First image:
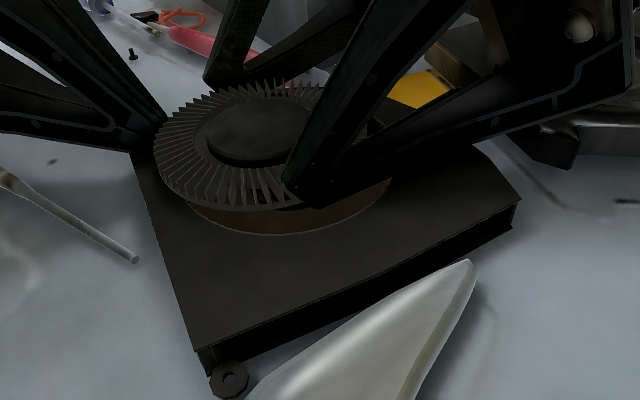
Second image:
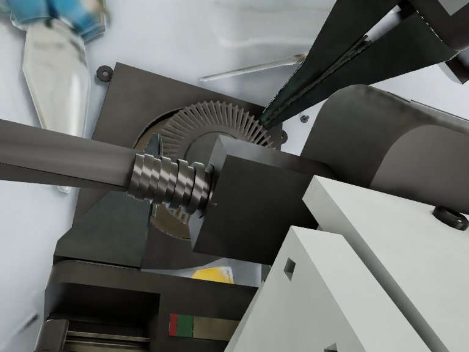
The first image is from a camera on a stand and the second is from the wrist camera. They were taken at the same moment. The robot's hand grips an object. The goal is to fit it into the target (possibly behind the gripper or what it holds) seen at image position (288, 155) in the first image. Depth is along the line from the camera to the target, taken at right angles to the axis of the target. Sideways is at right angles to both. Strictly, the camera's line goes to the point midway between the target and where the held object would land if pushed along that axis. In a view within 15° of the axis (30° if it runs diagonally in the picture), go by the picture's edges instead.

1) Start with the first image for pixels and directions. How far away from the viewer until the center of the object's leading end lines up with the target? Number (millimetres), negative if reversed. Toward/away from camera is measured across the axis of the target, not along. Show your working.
The first image: leading end at (263, 141), target at (288, 155)
The second image: leading end at (215, 166), target at (197, 172)
Let g be the gap along the axis, d the offset away from the first image's camera, and s the offset to the right in the first image
s ≈ -6.3 mm
In the first image it looks 4.9 mm out along the axis: 0.8 g + 0.6 d + 0.02 s = 4.9
In the second image it looks 1.8 mm across the axis (down is positive): 0.88 d + 0.47 s = 1.8
Solving: g = 2.2 mm, d = 5.4 mm
Answer: -5.4
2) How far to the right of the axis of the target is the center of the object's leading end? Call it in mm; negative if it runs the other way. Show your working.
Leading end at (263, 141), target at (288, 155)
Gap along the axis ≈ 2.2 mm
Pushed straight in, it lands at (264, 147)
Its miss has a component of 22.3 px to the left
Scale that way ≈ 3.52 px/mm
Offset = 22.3 / 3.52 = 6.3 mm
Answer: -6.3
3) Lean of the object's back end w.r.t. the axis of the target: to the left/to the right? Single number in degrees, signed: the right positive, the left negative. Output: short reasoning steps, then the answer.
Leading end at (263, 141)
10 mm back along its center line: (258, 110)
If it were straight, that would be at (257, 110)
The difference has a component of 0.6 px to the right
At about 3.71 px/mm, that's 0.6 / 3.71 = 0.2 mm
Its back end leans asin(0.2 / 10) = 1° that way, so its leading end points to the left
Answer: 1
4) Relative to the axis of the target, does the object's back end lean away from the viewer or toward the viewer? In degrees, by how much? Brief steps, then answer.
If it were straight, the object would be seen about 56° from end-on
It's seen about 57° from end-on
Its back end leans 57 - 56 = 1° away from the viewer, so its leading end points toward the viewer
Answer: Away, 1°
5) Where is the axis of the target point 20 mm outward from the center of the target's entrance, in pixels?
(279, 91)
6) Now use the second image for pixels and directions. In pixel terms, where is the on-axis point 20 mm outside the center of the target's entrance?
(207, 166)
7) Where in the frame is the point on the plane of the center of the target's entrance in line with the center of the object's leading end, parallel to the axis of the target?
(214, 167)
